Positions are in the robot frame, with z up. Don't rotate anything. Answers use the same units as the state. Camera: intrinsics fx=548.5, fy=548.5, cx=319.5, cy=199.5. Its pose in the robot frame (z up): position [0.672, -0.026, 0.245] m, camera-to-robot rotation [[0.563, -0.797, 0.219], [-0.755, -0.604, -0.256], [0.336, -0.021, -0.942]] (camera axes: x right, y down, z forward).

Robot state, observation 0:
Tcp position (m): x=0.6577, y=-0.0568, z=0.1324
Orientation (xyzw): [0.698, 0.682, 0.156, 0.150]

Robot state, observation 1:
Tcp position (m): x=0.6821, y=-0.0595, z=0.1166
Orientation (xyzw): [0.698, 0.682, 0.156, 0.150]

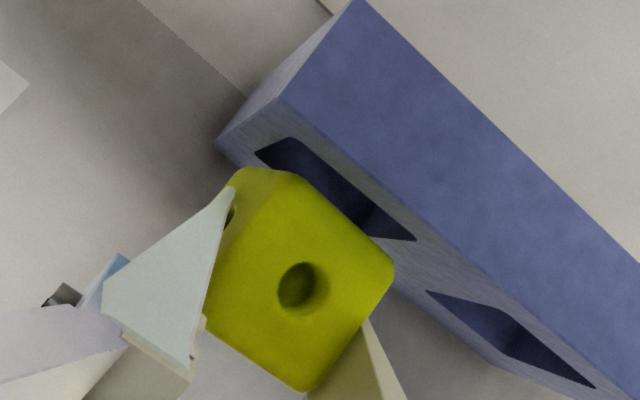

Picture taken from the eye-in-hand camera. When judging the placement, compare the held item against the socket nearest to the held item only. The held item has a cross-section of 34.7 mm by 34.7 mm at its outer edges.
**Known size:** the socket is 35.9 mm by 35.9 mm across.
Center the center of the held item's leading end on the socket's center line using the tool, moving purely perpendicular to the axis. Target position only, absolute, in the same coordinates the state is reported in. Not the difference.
x=0.6821, y=-0.0589, z=0.1166
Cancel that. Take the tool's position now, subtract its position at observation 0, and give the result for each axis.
x=0.0244, y=-0.0027, z=-0.0158
